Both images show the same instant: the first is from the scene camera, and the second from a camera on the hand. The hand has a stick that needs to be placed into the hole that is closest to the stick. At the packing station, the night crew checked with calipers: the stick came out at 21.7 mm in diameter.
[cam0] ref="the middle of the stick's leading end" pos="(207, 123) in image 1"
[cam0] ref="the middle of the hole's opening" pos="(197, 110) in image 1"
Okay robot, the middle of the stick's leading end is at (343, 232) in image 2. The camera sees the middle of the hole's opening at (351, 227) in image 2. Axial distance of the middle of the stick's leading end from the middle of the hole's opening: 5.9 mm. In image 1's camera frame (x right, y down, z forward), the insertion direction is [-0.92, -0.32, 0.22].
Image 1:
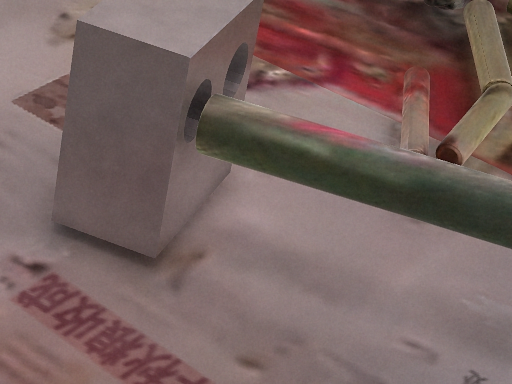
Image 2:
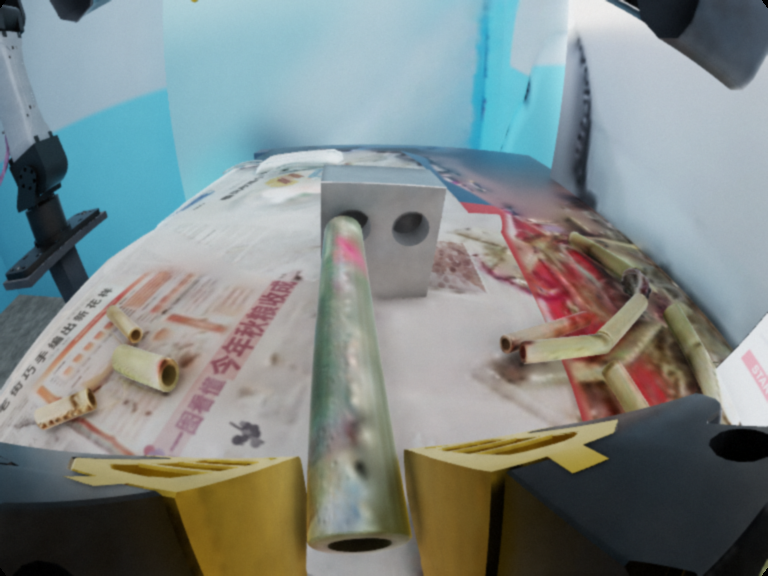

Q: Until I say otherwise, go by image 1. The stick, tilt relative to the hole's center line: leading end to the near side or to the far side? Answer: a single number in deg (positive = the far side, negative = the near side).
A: 2

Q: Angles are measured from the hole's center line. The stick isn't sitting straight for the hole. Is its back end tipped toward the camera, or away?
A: Toward

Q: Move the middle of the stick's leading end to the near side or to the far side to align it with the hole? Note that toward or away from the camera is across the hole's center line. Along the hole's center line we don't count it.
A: far side

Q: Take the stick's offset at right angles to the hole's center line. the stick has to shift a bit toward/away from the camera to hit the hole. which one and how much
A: away, 4 mm

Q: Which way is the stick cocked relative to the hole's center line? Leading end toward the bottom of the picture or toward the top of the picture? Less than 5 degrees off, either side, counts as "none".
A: none

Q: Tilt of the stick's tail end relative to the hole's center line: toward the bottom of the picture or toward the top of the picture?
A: up
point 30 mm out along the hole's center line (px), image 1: (276, 137)
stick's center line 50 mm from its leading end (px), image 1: (341, 163)
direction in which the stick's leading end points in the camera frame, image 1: [-0.92, -0.29, 0.26]
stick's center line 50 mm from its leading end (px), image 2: (344, 275)
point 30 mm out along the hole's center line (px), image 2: (353, 251)
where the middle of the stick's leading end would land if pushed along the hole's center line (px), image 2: (342, 228)
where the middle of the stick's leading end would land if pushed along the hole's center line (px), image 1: (192, 118)

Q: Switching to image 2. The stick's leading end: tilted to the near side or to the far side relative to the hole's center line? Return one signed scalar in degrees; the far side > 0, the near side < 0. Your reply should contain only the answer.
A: 3
